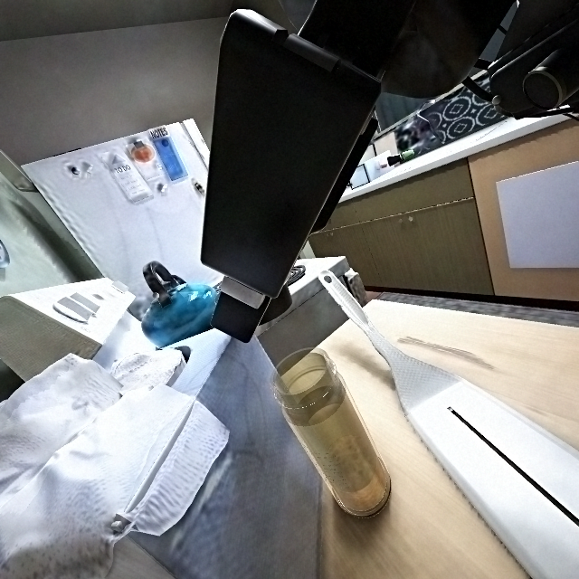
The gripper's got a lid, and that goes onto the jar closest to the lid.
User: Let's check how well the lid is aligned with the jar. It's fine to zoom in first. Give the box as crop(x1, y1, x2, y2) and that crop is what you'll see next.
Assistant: crop(190, 230, 360, 400)
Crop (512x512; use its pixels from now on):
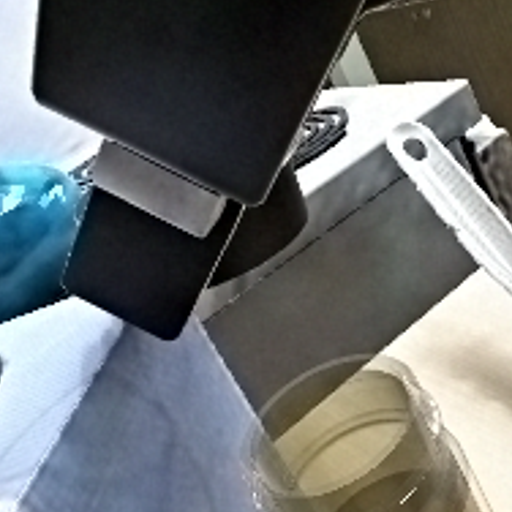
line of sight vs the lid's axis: 69°

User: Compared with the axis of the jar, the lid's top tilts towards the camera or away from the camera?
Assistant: towards
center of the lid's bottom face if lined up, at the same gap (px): x=241, y=263
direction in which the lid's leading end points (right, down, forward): [0.29, 0.90, 0.33]
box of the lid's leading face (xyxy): [103, 194, 309, 303]
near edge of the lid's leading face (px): x=226, y=283
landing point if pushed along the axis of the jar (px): x=285, y=382
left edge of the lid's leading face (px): x=103, y=284
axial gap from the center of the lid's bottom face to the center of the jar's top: 35 mm
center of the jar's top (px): x=327, y=419
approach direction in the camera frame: [0.43, 0.85, 0.31]
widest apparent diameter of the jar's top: 197 px
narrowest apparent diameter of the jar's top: 117 px

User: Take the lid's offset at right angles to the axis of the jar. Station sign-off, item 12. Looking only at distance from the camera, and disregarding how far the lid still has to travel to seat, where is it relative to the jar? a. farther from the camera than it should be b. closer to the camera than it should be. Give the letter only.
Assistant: a

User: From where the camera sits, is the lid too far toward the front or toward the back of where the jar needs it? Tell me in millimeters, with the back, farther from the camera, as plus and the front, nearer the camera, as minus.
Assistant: +18 mm

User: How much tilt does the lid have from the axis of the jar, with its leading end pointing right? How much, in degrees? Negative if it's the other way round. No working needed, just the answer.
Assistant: -8

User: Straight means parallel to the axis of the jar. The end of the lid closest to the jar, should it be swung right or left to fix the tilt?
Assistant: It should be swung right.
